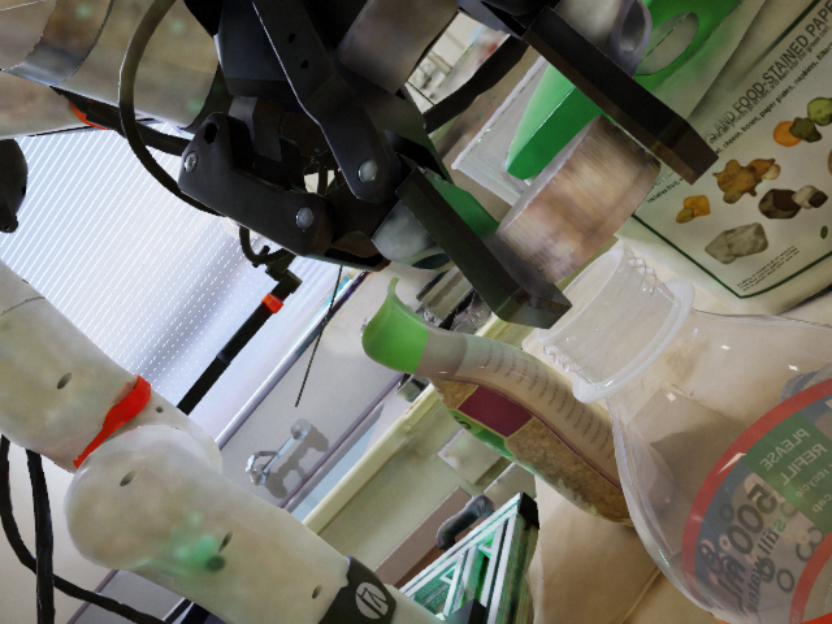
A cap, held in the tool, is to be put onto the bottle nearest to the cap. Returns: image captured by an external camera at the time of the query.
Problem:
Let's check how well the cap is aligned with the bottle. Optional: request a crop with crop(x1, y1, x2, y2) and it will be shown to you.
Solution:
crop(440, 60, 810, 430)
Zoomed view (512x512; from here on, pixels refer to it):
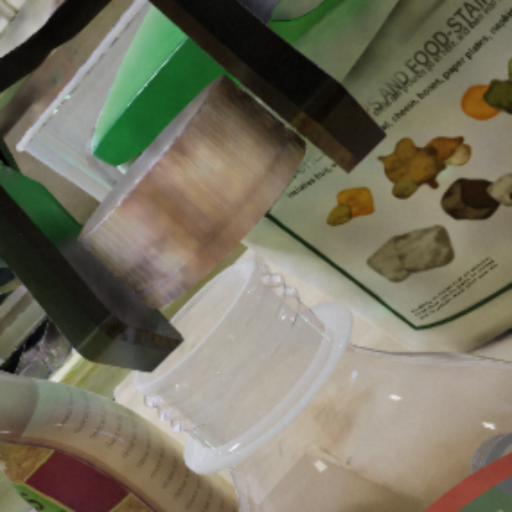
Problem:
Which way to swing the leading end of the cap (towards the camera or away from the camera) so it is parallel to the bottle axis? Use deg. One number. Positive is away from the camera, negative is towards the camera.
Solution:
0
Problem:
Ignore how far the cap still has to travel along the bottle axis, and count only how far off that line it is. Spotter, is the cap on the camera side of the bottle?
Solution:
Yes
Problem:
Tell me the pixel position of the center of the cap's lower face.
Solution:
x=225, y=227
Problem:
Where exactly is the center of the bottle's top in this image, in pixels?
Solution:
x=191, y=323
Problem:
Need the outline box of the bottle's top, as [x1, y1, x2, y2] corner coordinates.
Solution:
[132, 257, 254, 389]
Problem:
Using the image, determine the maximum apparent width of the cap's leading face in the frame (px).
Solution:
226 px
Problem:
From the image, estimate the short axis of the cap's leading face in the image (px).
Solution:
41 px
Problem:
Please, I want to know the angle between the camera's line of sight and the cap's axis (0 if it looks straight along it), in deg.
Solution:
79 degrees
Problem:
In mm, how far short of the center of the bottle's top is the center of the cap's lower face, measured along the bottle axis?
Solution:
6.2 mm
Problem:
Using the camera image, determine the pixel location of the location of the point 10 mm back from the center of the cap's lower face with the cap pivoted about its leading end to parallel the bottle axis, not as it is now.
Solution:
x=171, y=180
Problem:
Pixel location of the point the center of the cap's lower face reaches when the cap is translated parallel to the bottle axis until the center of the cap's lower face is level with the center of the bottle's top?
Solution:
x=258, y=256
